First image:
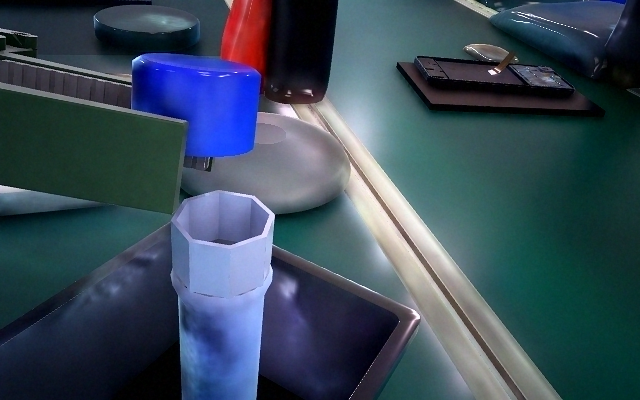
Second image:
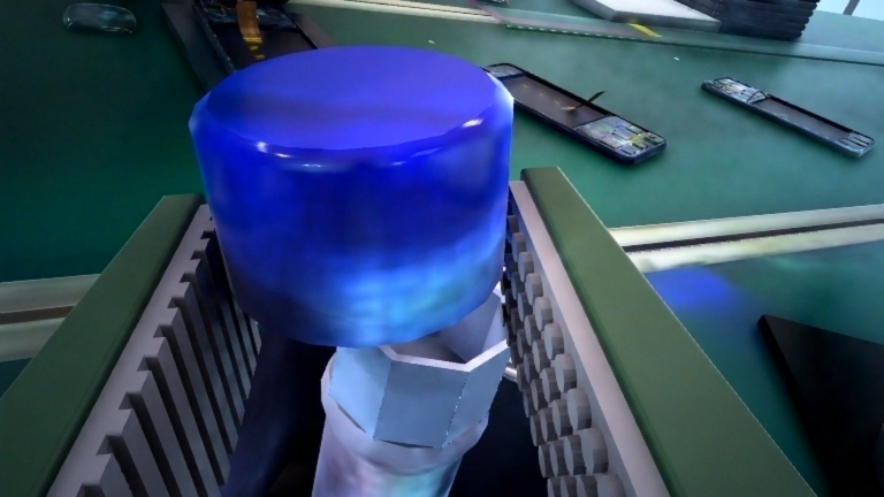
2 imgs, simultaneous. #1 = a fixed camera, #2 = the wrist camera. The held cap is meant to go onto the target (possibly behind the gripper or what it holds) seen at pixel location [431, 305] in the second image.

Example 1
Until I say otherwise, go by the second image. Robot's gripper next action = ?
Swing the held cap's rear end 13 degrees right, pivoting on its bottom. Move the held cap 10.3 mm right and 13.6 mm farther from the camera. Then push it straight on.
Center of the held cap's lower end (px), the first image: x=193, y=139
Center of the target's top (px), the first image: x=223, y=217
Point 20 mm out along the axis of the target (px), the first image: x=225, y=154
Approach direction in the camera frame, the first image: [-0.11, 0.84, 0.54]
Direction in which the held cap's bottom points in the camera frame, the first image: [-0.14, 0.93, 0.33]
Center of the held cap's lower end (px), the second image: x=368, y=253
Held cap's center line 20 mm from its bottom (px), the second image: x=355, y=102
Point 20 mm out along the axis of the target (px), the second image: x=461, y=199
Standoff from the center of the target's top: 16.6 mm
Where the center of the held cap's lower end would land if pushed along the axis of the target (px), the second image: x=350, y=348
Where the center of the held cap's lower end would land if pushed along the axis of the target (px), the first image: x=194, y=189

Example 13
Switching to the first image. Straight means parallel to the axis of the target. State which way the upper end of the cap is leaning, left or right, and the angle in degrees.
Right, 4 degrees

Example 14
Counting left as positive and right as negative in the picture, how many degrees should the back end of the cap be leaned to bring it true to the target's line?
4°
